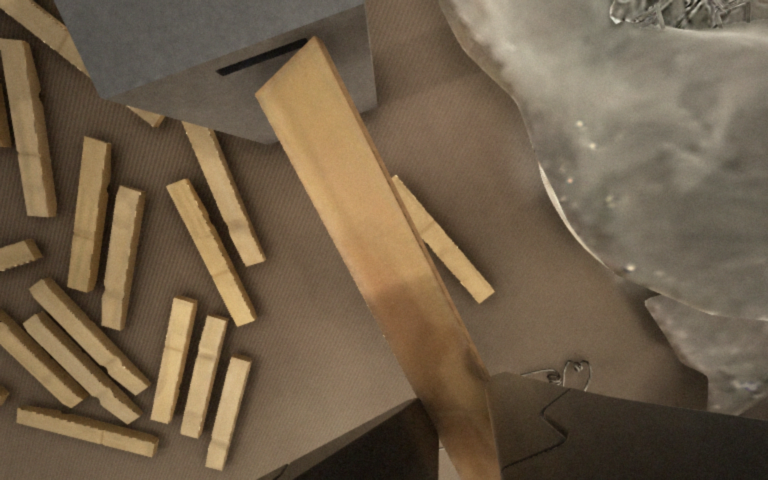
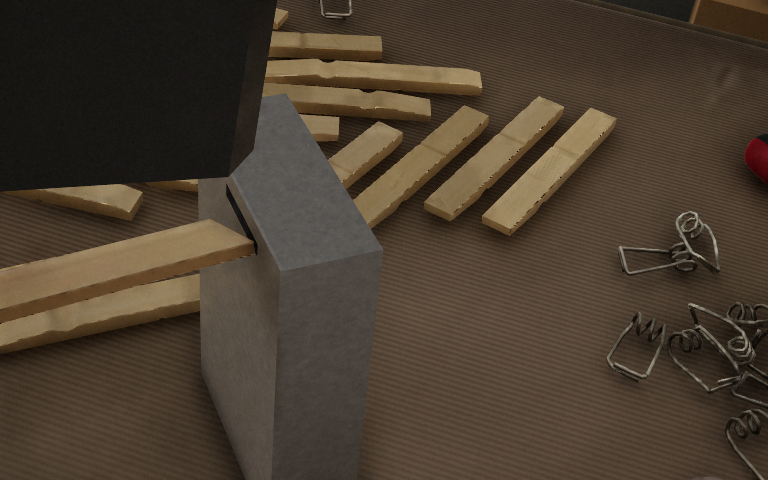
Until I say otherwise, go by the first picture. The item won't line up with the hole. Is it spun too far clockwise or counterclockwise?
It's spun 23° too far counterclockwise.
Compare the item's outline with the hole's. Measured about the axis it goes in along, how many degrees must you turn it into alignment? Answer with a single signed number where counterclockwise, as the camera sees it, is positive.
-23 degrees
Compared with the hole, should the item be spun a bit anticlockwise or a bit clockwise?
clockwise
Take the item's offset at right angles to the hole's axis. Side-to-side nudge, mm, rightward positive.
-3.8 mm
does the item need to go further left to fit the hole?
yes
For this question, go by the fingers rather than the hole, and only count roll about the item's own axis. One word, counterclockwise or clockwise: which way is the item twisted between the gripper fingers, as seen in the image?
counterclockwise
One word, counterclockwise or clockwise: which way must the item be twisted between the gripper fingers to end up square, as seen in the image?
clockwise
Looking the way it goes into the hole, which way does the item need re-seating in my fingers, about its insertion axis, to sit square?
Clockwise
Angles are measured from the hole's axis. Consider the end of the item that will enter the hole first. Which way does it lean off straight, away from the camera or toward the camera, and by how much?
Away from the camera, 6°
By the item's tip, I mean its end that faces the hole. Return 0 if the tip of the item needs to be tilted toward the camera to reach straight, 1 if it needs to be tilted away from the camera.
0
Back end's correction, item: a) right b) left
b
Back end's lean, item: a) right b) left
a
